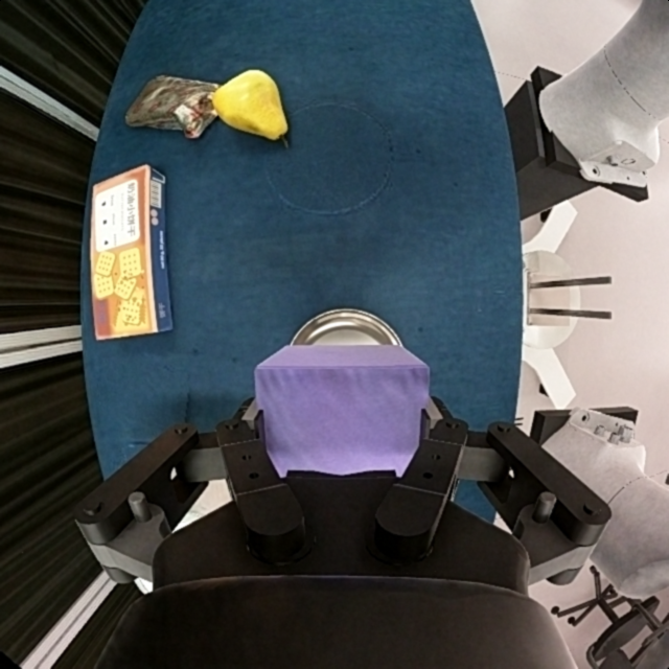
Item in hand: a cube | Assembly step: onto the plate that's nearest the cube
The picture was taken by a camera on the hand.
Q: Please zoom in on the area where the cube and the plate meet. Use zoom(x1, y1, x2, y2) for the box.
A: zoom(220, 250, 470, 500)
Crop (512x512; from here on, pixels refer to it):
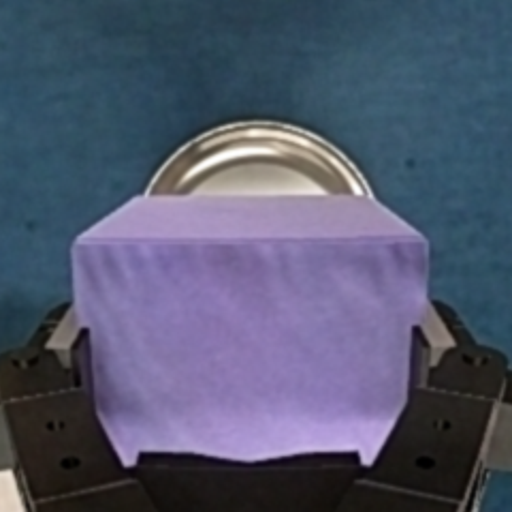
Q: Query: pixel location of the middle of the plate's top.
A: x=258, y=253
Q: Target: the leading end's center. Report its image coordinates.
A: x=252, y=314
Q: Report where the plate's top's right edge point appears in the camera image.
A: x=360, y=253
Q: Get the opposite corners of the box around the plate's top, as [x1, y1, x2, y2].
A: [157, 151, 359, 349]
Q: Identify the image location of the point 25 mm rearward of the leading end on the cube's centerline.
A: x=253, y=341
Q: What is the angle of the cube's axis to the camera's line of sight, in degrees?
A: 17
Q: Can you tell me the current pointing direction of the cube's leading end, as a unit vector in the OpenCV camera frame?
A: [0.02, -0.09, 1.00]
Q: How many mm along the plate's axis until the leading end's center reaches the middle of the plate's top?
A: Can't tell exactly when looking along the axis: probably 129 to 165 mm. A side view would help.
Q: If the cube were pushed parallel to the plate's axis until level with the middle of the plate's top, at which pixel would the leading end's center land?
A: x=254, y=226
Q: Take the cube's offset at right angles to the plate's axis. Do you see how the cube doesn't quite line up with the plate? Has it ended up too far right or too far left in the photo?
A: It's ended up too far left.
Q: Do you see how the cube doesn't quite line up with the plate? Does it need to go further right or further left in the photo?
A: It needs to go further right.
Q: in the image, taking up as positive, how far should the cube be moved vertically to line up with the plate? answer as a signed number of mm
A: -14.3 mm
